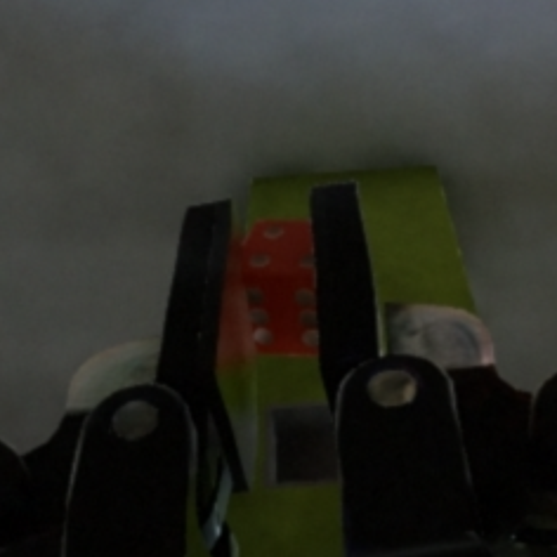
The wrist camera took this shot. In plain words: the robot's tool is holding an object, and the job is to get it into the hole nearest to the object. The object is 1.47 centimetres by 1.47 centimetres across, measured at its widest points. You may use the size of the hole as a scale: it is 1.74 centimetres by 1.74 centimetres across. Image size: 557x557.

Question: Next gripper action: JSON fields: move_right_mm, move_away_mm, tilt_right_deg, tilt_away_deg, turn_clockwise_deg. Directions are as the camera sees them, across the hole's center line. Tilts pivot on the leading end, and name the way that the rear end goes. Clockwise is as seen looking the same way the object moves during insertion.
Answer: {"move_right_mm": 0.4, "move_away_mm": 0.3, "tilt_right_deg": 4, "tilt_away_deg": -2, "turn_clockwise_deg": -14}
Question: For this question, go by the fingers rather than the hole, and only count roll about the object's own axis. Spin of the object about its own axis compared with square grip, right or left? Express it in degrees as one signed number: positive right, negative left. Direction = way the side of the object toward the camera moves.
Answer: -15
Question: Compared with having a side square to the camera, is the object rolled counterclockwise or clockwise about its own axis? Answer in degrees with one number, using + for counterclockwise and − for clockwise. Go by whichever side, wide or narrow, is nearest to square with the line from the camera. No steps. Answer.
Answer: -21
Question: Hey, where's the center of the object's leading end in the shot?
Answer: (304, 325)
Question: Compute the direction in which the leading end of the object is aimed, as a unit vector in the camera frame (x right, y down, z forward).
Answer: [0.10, 0.86, 0.50]
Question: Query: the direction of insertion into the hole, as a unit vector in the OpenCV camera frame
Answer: [0.03, 0.85, 0.53]
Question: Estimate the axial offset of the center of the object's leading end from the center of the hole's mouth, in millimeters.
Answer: 26.8 mm
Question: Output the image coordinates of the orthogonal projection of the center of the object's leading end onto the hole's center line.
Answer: (306, 324)
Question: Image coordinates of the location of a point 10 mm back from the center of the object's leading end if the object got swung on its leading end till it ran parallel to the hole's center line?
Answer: (298, 273)
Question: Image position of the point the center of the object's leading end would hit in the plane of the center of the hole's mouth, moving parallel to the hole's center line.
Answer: (318, 442)
